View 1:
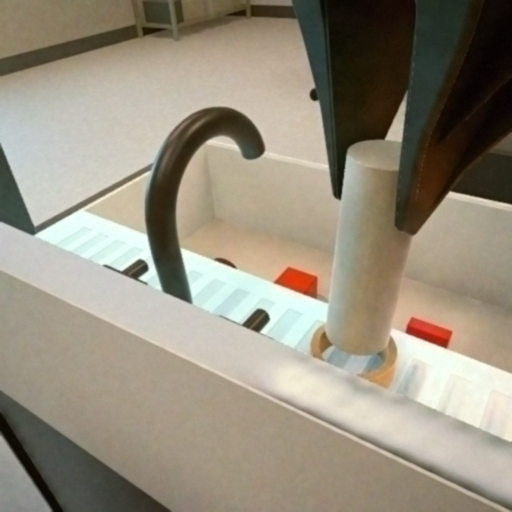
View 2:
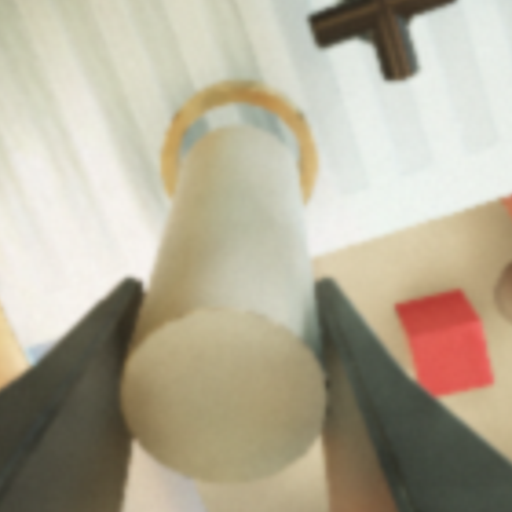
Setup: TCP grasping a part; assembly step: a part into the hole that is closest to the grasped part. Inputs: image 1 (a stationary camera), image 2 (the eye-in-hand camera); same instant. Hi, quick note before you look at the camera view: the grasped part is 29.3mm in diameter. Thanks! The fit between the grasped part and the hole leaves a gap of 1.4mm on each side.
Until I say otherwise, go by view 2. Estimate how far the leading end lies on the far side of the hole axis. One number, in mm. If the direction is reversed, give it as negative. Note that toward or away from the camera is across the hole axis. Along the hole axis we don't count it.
+2
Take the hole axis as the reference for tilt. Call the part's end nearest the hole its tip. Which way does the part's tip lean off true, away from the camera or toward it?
Toward
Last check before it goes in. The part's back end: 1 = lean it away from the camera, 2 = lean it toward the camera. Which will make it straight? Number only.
2
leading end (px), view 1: (356, 333)
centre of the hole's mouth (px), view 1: (353, 346)
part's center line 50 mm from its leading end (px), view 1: (372, 243)
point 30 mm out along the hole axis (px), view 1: (357, 298)
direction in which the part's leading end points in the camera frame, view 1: [-0.01, 0.83, 0.56]
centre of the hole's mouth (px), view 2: (239, 166)
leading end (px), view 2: (239, 181)
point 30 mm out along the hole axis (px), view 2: (237, 202)
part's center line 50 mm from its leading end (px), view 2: (232, 274)
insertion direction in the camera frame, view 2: [0.04, -0.28, 0.96]
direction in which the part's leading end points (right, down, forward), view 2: [0.05, -0.35, 0.94]
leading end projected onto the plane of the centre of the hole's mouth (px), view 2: (239, 173)
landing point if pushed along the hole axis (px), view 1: (355, 344)
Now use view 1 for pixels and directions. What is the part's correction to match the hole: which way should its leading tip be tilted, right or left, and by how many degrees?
Right, 3.2 degrees
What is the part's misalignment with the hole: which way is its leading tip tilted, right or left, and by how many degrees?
Left, 3.2 degrees
